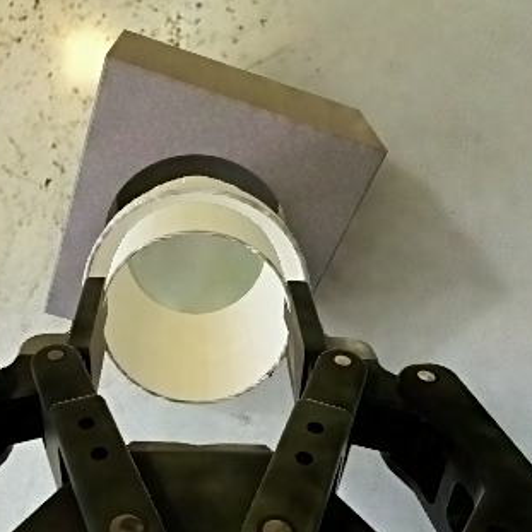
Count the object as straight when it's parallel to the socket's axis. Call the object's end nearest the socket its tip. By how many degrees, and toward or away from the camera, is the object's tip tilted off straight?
7.6 degrees, away from the camera.
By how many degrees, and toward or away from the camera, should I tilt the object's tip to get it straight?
7.6 degrees, toward the camera.
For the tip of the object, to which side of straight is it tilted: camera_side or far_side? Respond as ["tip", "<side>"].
["tip", "far_side"]
